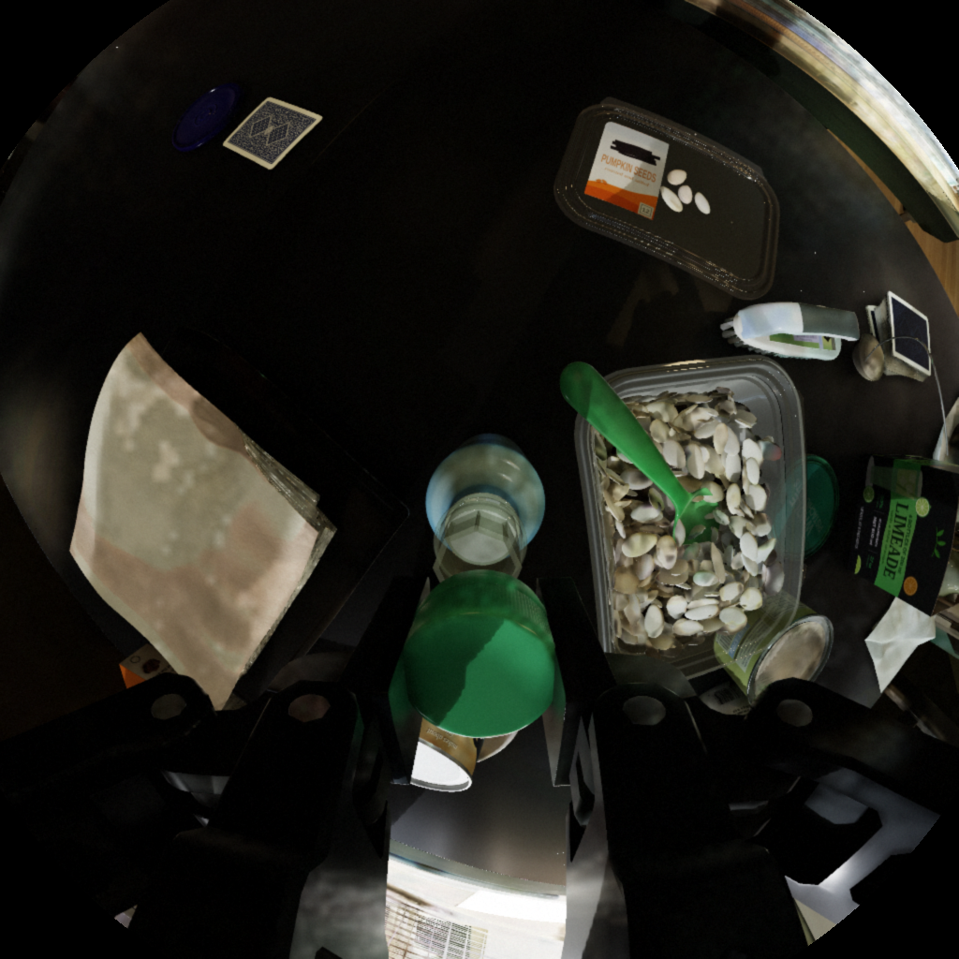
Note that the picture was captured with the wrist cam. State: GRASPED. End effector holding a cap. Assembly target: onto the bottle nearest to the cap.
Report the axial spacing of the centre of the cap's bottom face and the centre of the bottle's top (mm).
19.1

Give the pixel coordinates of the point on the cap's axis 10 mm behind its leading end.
(480, 655)

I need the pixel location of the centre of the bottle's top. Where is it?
(477, 568)

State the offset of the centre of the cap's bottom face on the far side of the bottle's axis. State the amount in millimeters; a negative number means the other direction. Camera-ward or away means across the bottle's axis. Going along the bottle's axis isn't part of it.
5.1

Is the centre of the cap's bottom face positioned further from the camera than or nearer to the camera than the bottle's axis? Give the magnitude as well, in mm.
5.1 mm further

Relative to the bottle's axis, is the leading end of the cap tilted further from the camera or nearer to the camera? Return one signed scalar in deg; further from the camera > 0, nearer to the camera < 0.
5

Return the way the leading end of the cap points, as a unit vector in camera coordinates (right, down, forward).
[0.03, -0.08, 1.00]

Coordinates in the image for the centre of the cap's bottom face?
(482, 629)

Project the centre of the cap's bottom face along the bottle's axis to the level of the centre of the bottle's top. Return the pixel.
(485, 588)

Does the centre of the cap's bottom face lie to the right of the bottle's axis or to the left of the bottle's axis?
Right

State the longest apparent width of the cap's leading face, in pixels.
129

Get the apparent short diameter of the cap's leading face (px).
113
